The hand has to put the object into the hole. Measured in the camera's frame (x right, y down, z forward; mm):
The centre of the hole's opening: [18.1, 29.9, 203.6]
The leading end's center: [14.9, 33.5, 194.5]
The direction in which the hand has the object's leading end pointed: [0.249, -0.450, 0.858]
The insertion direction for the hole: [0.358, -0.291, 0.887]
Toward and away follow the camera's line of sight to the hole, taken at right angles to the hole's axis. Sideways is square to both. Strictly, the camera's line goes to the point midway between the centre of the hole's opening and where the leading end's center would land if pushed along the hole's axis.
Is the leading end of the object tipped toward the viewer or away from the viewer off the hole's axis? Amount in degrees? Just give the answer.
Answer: 5° toward
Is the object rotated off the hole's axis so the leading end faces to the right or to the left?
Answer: Left
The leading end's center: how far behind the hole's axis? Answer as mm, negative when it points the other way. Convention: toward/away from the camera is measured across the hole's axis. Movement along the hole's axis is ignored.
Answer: 0
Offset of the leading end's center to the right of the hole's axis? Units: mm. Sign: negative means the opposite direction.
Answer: 1
